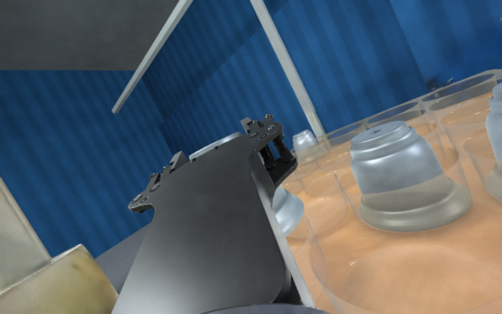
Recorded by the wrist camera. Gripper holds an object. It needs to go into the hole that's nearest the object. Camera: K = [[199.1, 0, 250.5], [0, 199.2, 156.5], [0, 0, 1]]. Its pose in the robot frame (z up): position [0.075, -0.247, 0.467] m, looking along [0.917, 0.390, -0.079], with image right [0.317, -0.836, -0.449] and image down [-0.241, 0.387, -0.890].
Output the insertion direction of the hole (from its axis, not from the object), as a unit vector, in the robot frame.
[0.00, 0.00, -1.00]
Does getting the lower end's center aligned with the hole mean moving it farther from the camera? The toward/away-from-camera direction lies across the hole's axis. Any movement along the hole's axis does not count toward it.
yes
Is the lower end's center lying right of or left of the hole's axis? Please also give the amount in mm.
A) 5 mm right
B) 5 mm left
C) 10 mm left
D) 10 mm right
A
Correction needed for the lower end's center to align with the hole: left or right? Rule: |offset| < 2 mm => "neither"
left
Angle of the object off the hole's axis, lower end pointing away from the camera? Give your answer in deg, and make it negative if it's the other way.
0
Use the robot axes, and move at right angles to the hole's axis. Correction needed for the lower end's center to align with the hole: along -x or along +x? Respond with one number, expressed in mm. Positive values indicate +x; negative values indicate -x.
4
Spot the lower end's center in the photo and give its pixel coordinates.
(256, 225)
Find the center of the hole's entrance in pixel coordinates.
(258, 240)
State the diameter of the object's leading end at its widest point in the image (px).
107 px
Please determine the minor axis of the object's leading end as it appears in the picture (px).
44 px
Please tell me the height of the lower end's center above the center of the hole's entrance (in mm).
17 mm
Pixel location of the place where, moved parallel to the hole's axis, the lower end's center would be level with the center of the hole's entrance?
(265, 241)
